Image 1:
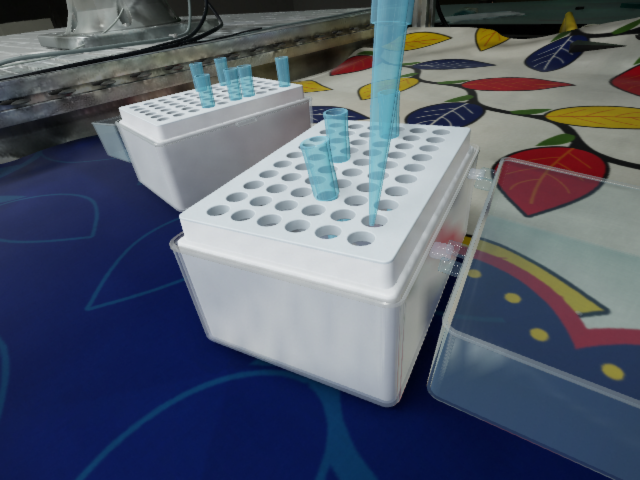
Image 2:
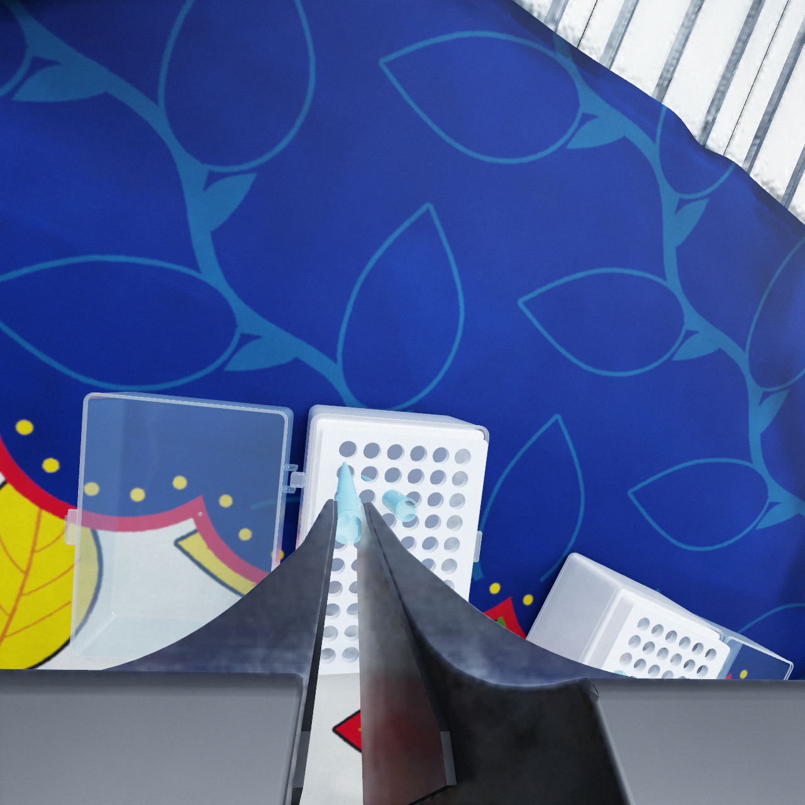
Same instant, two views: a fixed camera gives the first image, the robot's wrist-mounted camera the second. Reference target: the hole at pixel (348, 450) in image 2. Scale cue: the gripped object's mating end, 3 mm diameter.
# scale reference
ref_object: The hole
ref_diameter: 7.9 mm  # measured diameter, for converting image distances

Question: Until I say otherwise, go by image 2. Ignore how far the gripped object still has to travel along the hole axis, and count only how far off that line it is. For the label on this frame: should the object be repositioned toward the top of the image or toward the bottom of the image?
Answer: Top
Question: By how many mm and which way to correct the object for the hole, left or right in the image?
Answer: 1.8 mm right
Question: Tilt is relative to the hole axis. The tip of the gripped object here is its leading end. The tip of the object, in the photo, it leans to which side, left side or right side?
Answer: right
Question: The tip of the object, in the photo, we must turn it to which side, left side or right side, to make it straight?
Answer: left
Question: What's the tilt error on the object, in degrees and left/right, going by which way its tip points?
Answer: 6° right
